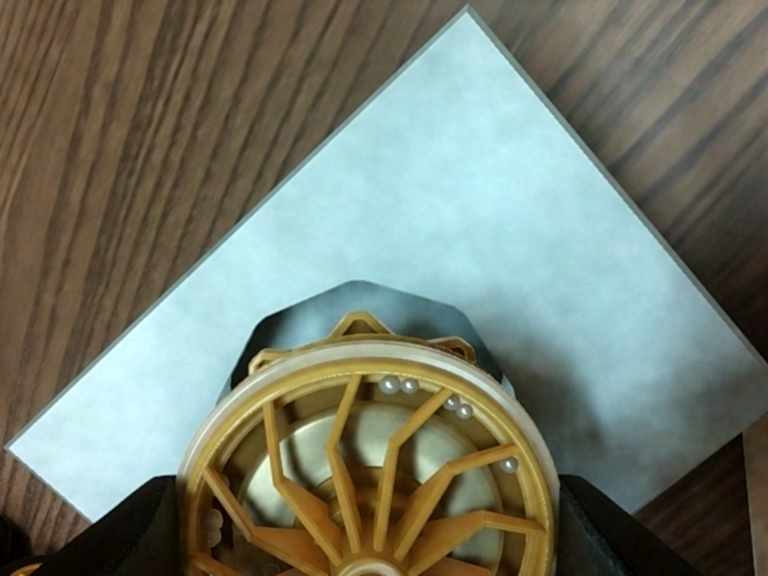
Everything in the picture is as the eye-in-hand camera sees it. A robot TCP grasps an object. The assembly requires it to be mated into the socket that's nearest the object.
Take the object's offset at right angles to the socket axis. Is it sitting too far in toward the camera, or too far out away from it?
Too far out away from it
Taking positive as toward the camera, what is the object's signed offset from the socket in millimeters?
-3 mm
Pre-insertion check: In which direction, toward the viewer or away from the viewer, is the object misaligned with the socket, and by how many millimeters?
Away from the viewer, 3 mm
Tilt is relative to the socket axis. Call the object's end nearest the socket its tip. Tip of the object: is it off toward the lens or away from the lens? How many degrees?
Away from the lens, 5°
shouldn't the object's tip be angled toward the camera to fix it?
yes
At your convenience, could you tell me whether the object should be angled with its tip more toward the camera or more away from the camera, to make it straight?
Toward
